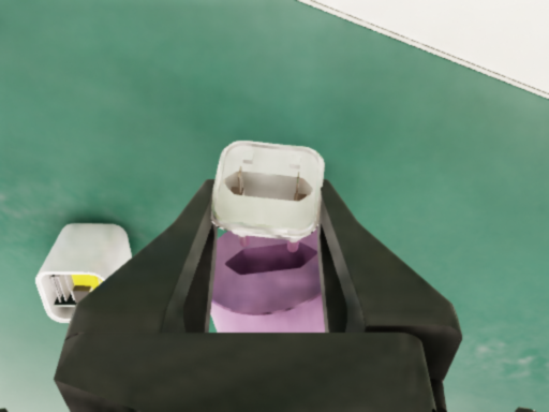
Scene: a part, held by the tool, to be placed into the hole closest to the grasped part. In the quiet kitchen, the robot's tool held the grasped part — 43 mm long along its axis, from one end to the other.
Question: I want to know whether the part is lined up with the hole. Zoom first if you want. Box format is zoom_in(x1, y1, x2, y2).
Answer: zoom_in(150, 60, 370, 280)
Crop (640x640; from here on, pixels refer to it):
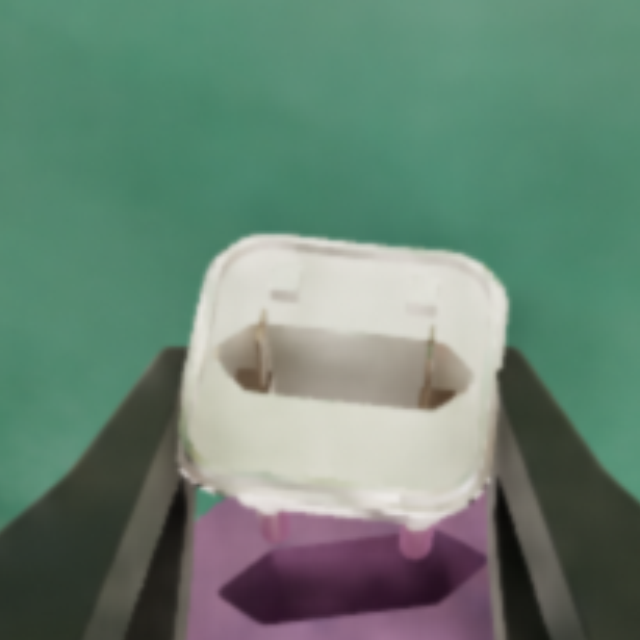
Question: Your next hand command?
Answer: Tilt the part's tail end 6° left and 24° to the far side, pivoting on its leading end. Shift the part 0.7 mm to the near side. Then push it straight in.
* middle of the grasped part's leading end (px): [345, 544]
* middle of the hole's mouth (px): [351, 576]
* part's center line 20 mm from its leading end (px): [344, 463]
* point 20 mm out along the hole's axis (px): [320, 453]
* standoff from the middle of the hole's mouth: 4.8 mm
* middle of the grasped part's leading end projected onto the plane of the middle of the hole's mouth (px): [352, 572]
